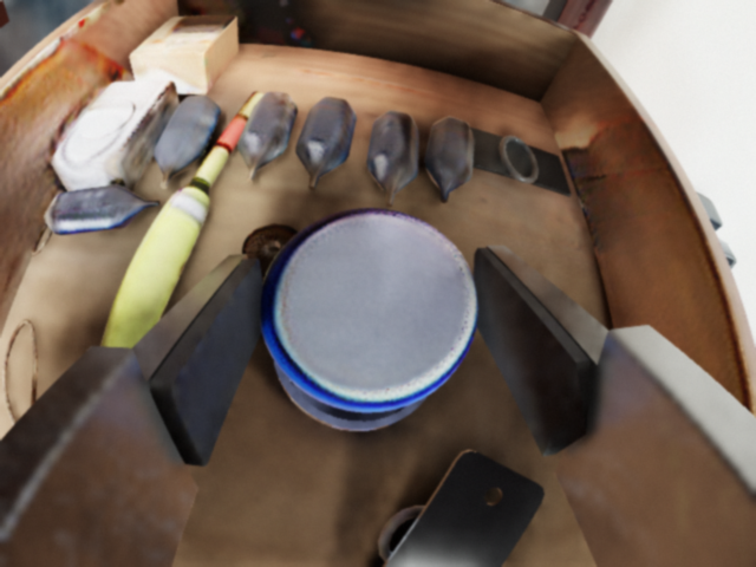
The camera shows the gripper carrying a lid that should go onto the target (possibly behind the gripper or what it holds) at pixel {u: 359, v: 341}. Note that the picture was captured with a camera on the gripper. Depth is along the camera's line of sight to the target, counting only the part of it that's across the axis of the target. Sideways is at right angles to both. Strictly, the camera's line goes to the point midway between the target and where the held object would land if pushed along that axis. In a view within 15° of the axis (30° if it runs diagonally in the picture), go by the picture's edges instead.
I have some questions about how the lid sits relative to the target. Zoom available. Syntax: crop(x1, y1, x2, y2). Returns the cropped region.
crop(270, 160, 600, 490)
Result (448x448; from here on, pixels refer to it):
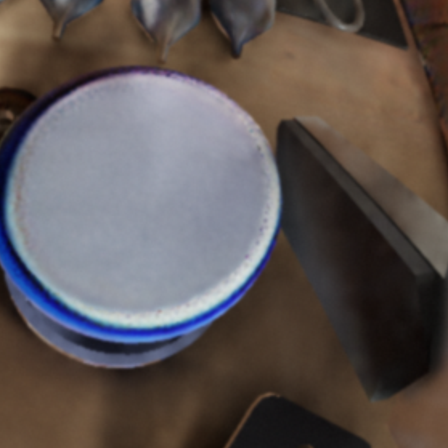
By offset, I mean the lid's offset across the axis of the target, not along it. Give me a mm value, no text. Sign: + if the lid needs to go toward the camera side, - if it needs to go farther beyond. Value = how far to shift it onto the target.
2.4
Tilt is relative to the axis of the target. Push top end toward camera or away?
away
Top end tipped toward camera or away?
toward
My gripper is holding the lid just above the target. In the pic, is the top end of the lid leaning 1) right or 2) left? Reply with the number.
2
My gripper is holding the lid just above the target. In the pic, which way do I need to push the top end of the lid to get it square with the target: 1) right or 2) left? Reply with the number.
1
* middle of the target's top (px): [120, 247]
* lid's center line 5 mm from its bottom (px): [133, 185]
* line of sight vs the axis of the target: 21 degrees
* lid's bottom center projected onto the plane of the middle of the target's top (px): [119, 234]
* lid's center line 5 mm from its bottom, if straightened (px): [139, 185]
